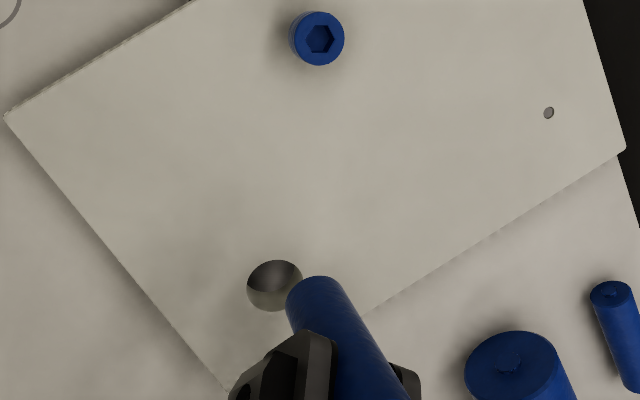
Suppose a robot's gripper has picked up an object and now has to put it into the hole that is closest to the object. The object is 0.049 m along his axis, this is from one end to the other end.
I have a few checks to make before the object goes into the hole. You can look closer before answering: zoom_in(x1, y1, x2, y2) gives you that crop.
zoom_in(130, 90, 440, 400)
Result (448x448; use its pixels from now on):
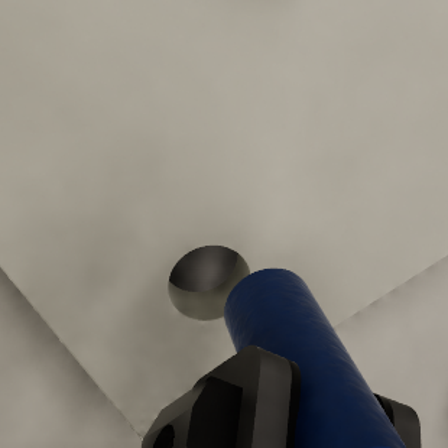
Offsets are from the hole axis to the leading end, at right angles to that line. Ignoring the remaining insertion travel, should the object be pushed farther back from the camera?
Yes.
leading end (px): [267, 307]
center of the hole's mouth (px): [209, 283]
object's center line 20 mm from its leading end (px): [299, 371]
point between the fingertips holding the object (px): [297, 442]
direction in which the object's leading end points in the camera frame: [-0.26, -0.34, 0.91]
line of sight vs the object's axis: 33°
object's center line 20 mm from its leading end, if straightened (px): [298, 370]
